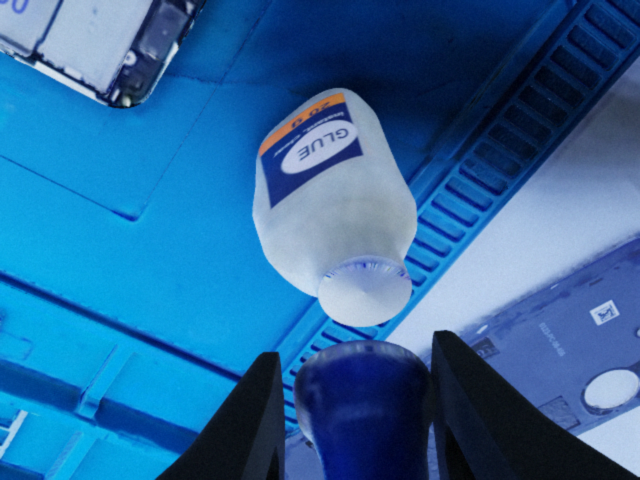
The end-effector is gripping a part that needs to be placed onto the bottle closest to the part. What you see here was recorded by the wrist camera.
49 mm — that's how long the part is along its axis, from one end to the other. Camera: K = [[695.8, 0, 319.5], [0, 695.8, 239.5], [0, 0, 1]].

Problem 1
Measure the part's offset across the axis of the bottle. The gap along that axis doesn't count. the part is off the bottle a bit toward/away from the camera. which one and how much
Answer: away, 2.3 mm
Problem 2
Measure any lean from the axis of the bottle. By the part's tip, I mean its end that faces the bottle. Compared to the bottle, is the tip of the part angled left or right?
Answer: Right.
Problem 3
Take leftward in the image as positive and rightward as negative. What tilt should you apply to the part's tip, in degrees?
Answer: 2°
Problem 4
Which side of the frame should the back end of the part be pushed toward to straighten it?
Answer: Right
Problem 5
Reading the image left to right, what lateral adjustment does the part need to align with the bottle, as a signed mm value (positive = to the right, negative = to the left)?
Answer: +4.0 mm
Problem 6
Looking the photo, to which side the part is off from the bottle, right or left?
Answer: Left
